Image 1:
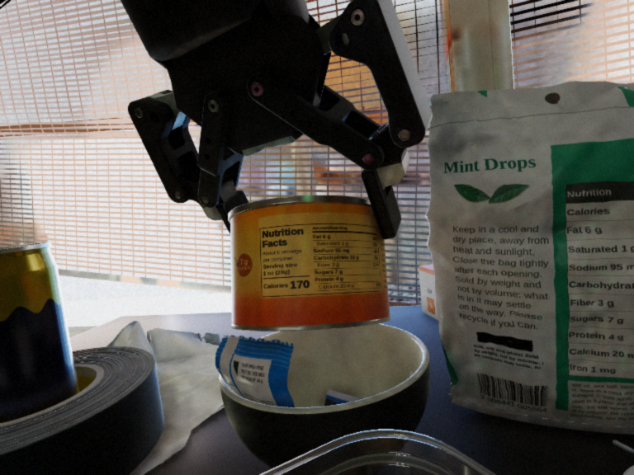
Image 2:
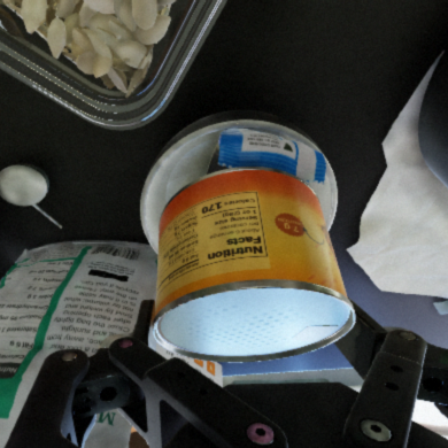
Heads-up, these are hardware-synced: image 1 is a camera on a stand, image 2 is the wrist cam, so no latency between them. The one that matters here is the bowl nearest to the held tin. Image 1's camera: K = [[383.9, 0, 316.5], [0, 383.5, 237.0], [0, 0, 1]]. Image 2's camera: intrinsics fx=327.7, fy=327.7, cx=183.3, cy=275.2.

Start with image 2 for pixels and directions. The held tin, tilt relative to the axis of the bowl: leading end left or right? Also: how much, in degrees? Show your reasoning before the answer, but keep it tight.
Leading end at [237, 229]
50 mm back along its center line: [247, 314]
If it were straight, that would be at [244, 300]
The difference has a component of 1.4 px right
At about 2.3 px/mm, that's 1.4 / 2.3 = 0.6 mm
Its rear end leans asin(0.6 / 50) = 1° that way, so its leading end points left
Answer: left, 1°

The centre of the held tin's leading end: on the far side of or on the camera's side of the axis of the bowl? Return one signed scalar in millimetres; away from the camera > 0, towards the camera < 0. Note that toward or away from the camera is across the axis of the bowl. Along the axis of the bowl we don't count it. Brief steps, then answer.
Image 2: leading end at [237, 229], bowl at [235, 220]
Image 1: leading end at [311, 322], bowl at [323, 354]
Let g be the gap along the axis, d the offset away from image 2's camera, and s the offset to the right in image 2
s ≈ 0.8 mm
In image 2 it looks 4.5 mm out along the axis: 0.59 g + 0.81 d = 4.5
In image 1 it looks 16.9 mm out along the axis: 0.93 g + 0.36 d + 0.13 s = 16.9
Solving: g = 22.2 mm, d = -10.6 mm
Answer: -10.6

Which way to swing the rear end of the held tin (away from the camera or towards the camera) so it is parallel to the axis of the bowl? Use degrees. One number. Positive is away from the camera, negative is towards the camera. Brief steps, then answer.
If it were straight, the held tin would be seen about 38° from end-on
It's seen about 51° from end-on
Its rear end leans 51 - 38 = 13° away from the camera, so its leading end points towards the camera
Answer: -13
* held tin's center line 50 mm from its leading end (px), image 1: [307, 231]
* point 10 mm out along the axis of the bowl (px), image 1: [321, 337]
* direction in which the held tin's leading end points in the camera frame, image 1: [0.05, 0.99, -0.14]
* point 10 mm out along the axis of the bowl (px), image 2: [236, 230]
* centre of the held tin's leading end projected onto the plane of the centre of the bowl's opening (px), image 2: [235, 205]
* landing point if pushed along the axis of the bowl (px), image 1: [316, 362]

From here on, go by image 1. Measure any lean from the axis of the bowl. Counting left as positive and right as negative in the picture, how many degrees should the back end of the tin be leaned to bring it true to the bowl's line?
4°

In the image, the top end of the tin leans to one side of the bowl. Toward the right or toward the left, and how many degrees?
Toward the right, 4°
